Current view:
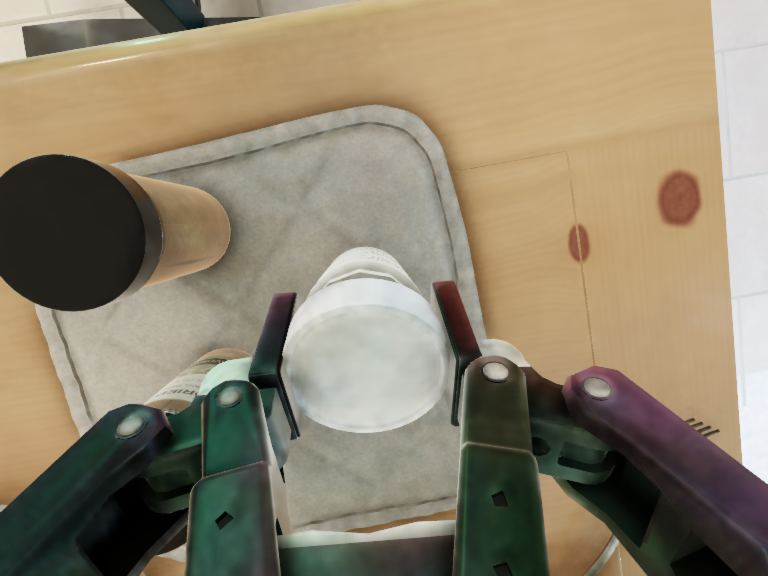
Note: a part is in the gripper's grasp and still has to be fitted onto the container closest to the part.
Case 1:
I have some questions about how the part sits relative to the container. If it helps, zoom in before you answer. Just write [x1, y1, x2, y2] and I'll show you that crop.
[220, 210, 470, 460]
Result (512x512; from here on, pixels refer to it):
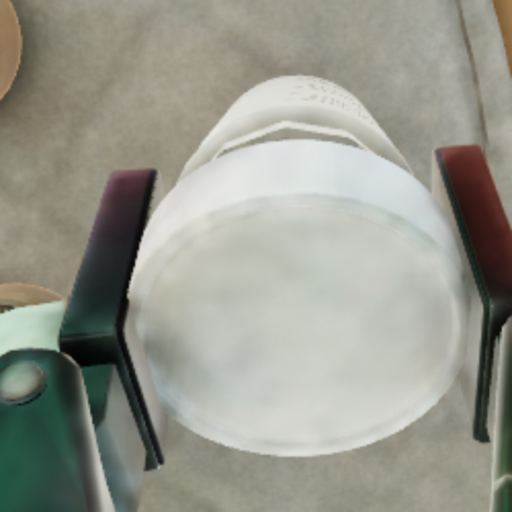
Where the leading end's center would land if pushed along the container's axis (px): [298, 255]
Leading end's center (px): [299, 276]
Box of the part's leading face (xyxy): [137, 138, 457, 391]
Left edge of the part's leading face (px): [138, 278]
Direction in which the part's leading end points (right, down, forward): [-0.05, -0.51, 0.86]
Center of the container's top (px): [297, 252]
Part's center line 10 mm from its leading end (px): [300, 328]
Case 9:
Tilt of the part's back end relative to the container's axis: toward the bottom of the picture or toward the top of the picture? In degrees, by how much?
Down, 22.2°
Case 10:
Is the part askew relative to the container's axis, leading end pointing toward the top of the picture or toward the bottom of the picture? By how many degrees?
Up, 22.2°
